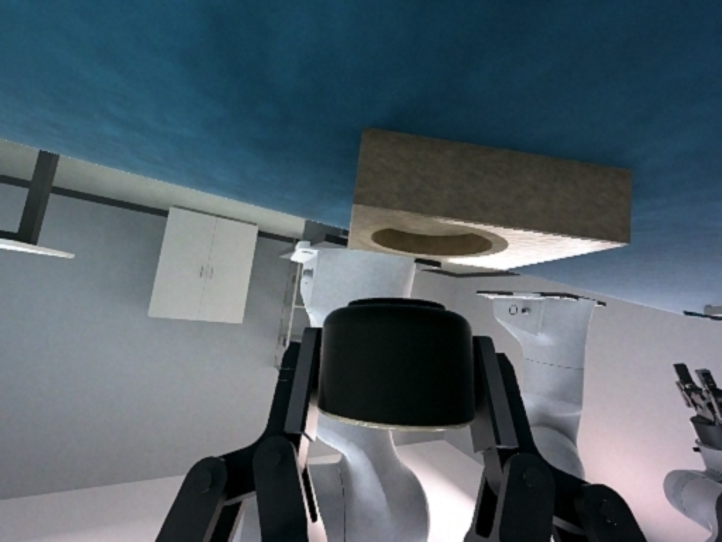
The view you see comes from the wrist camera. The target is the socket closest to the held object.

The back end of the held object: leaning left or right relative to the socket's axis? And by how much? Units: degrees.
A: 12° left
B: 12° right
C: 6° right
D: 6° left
C

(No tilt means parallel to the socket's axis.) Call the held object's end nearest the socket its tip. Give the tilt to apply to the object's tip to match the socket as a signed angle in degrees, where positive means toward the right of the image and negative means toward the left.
+6°

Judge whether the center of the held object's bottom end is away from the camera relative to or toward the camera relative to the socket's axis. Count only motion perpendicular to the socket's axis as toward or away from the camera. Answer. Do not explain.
toward

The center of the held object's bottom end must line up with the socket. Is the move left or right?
right

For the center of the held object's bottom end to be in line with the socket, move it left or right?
right

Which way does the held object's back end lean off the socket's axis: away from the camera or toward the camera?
toward

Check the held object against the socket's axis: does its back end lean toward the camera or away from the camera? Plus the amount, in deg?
toward, 8°
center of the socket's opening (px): (428, 243)
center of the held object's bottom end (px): (395, 306)
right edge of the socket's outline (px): (490, 248)
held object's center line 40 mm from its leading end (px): (393, 411)
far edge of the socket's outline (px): (425, 254)
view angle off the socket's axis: 77°
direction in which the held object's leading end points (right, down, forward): [0.05, -0.96, 0.27]
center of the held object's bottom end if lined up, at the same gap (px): (422, 310)
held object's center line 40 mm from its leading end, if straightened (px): (384, 406)
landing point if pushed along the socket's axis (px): (404, 225)
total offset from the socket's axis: 33.0 mm
